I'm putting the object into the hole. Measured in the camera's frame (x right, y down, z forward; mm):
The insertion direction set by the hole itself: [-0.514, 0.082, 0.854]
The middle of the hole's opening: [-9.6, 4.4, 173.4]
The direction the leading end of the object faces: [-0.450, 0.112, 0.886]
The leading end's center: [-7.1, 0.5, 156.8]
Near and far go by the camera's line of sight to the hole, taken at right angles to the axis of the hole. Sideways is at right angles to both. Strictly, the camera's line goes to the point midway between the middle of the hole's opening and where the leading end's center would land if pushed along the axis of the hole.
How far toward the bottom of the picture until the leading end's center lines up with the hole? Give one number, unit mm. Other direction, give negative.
+3

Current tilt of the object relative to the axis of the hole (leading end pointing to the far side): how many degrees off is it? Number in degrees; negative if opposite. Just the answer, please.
+4

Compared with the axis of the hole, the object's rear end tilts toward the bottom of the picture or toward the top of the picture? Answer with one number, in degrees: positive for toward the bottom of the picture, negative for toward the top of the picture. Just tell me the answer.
-2

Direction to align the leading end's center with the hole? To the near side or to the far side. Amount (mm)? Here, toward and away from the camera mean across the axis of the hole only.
6 mm to the far side
